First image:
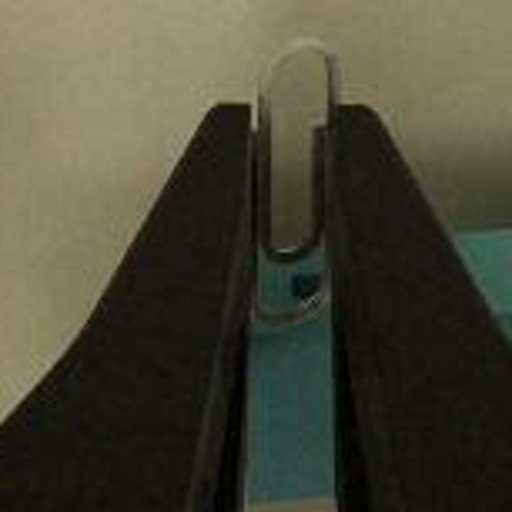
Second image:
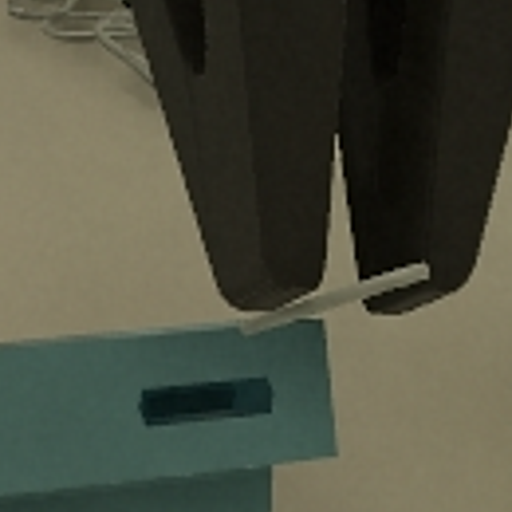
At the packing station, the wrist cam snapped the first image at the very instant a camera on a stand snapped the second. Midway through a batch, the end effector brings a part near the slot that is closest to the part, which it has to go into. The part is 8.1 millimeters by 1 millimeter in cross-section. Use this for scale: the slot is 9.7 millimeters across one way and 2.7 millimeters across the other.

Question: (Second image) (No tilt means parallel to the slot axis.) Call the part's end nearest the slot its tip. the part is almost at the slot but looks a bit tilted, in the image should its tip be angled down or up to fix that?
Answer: its tip should be angled up.
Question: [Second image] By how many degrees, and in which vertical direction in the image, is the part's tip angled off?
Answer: 5° down
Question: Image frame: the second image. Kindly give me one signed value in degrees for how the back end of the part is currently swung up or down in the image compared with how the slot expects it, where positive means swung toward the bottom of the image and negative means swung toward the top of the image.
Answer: -5°
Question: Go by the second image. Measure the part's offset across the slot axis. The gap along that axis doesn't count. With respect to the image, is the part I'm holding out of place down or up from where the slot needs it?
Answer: up
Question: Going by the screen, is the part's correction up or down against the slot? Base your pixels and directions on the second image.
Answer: The correction is down on the screen.
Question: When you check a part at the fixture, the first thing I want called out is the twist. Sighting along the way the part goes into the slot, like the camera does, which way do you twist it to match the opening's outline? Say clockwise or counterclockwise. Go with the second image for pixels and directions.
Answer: clockwise
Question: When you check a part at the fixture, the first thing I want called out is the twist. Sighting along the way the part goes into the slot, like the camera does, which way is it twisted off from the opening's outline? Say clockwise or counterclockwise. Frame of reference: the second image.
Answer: counterclockwise
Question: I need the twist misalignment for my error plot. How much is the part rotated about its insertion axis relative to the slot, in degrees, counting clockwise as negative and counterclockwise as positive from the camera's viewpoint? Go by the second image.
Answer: 12°
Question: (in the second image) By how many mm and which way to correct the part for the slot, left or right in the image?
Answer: 4.9 mm left
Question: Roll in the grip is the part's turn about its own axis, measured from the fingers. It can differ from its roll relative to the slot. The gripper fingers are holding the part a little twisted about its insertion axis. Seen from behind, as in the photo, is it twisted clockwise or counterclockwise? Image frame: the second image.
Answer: Counterclockwise
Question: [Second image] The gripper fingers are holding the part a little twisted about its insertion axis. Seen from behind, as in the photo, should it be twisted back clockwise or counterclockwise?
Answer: Clockwise
